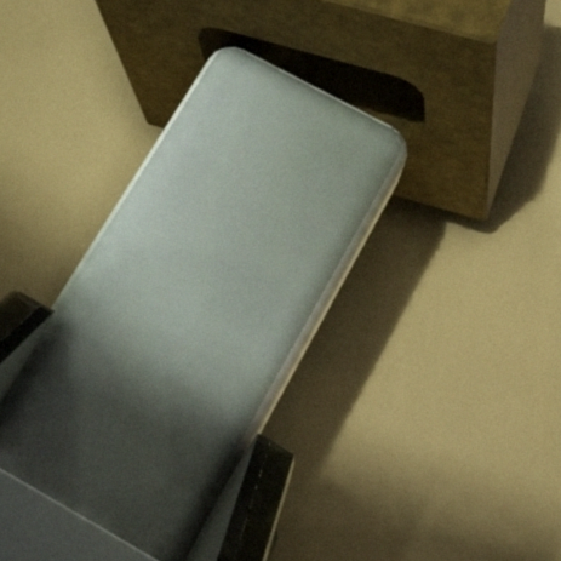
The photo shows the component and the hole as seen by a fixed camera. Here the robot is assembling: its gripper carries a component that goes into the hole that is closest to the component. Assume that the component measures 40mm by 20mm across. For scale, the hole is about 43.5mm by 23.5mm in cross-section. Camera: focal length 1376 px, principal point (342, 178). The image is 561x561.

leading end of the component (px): (316, 102)
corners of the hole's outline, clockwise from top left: (192, 21), (423, 83), (426, 145), (212, 85)
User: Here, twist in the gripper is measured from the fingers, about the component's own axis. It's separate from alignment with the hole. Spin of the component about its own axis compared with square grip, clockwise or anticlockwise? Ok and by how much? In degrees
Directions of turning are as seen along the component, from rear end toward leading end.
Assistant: anticlockwise, 8.5°
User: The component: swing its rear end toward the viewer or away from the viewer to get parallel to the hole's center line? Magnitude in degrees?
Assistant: toward, 2.2°
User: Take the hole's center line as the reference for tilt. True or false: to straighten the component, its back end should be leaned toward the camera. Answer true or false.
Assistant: true
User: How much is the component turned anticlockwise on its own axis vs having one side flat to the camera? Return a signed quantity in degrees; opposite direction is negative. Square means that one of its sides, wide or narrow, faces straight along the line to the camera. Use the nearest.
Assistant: 8.0
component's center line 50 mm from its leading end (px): (178, 335)
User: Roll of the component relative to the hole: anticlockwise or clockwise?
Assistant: clockwise
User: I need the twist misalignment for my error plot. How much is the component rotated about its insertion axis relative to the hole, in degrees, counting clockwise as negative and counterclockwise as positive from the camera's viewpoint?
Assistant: -10.6°
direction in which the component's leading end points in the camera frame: [0.46, -0.81, 0.35]
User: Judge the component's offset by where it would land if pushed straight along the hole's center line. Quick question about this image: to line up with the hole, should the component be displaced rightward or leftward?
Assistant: It should be displaced leftward.
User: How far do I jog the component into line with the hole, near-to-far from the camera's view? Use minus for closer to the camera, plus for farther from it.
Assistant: -0.9 mm
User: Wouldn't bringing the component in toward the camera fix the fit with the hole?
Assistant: Yes
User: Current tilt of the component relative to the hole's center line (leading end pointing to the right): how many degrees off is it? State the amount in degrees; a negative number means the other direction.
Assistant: 7.8
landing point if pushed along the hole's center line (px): (320, 90)
